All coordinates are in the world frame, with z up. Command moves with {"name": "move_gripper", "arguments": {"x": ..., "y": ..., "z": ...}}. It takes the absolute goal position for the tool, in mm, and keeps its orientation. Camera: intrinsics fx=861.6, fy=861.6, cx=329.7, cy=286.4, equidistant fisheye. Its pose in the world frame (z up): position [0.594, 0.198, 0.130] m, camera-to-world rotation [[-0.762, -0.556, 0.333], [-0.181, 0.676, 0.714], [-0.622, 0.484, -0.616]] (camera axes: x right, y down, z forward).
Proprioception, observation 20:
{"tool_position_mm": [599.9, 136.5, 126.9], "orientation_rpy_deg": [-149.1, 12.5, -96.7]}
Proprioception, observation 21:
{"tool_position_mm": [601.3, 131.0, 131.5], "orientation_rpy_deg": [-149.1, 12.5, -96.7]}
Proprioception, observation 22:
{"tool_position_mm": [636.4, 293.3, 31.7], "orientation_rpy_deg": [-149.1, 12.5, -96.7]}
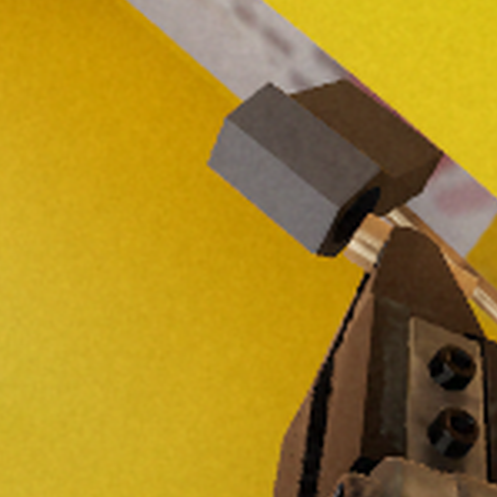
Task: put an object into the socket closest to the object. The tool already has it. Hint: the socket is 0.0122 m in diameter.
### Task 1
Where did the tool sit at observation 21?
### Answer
[601.3, 131.0, 131.5]
